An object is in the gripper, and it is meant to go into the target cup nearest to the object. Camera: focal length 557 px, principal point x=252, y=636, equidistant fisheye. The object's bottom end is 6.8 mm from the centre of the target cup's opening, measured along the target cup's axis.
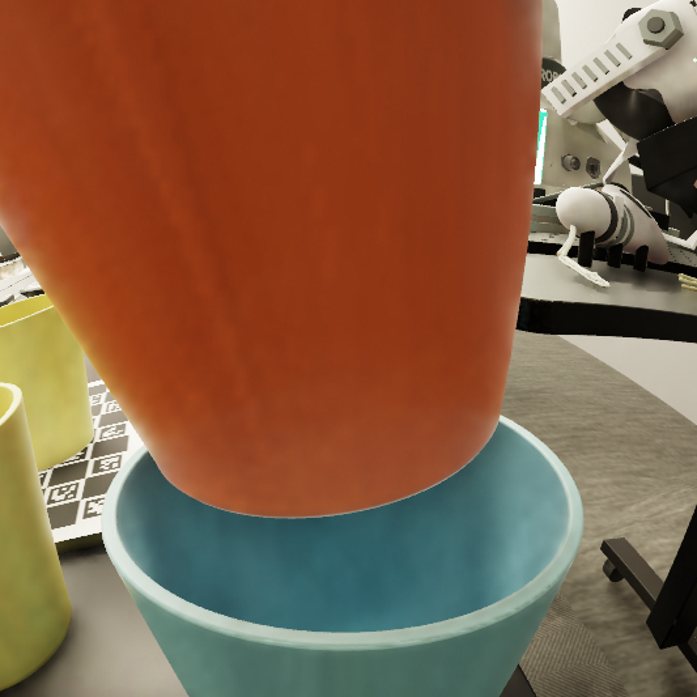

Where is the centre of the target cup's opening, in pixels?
x=341, y=465
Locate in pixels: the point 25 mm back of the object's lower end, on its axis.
x=294, y=267
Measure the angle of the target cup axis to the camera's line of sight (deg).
60.6
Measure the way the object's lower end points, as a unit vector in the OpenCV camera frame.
[0.24, 0.57, 0.79]
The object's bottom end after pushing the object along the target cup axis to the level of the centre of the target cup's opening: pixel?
x=325, y=442
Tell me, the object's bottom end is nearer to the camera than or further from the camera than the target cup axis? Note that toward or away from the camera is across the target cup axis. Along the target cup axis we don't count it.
Further
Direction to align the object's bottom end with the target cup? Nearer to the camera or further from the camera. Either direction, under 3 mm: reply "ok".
Nearer
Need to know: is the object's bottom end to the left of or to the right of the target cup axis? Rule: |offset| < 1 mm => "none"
Left
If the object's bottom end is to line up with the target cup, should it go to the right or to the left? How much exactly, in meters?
0.0026 m right
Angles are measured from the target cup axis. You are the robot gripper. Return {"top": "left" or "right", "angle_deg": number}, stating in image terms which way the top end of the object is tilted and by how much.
{"top": "left", "angle_deg": 6.2}
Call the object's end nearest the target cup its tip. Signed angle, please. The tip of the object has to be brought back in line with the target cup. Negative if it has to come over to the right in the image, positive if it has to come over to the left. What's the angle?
6.2°
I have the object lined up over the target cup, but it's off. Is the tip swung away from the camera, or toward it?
Away from the camera.
